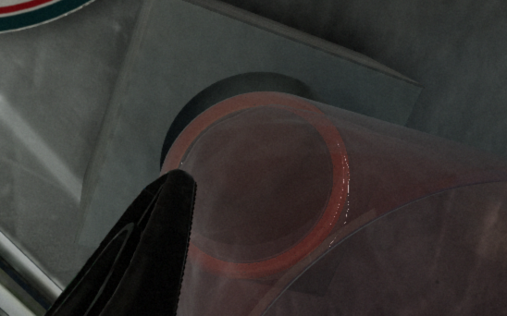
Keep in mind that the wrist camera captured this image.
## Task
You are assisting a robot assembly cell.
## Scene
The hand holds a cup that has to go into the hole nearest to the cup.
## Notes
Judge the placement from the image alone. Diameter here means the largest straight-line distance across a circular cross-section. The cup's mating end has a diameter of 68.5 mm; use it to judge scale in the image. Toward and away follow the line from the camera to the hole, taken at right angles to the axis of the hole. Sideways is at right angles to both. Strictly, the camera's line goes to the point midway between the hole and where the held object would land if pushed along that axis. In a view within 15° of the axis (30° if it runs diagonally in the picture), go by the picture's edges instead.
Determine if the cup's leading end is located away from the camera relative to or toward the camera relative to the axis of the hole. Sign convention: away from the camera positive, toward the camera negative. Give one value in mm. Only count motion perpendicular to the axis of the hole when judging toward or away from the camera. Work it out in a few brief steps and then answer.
Leading end at (256, 187), hole at (254, 163)
Gap along the axis ≈ 33.6 mm
Pushed straight in, it lands at (234, 147)
Its miss has a component of 23.9 px toward the camera
Scale that way ≈ 2.47 px/mm
Offset = 23.9 / 2.47 = 9.7 mm
=> -9.7
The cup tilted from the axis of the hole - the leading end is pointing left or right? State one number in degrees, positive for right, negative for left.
-6
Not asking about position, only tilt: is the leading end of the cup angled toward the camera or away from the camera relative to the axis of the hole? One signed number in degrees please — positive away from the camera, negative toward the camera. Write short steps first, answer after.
Leading end at (256, 187)
50 mm back along its center line: (325, 272)
If it were straight, that would be at (308, 286)
The difference has a component of 3.0 px toward the camera
At about 3.61 px/mm, that's 3.0 / 3.61 = 0.8 mm
Its tail end leans asin(0.8 / 50) = 1° that way, so its leading end points away from the camera
=> 1
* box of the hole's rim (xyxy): [160, 72, 343, 245]
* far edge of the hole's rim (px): (292, 232)
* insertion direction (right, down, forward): [-0.20, -0.34, 0.92]
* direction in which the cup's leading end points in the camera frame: [-0.27, -0.28, 0.92]
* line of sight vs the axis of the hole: 27 degrees
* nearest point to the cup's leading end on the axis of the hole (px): (279, 206)
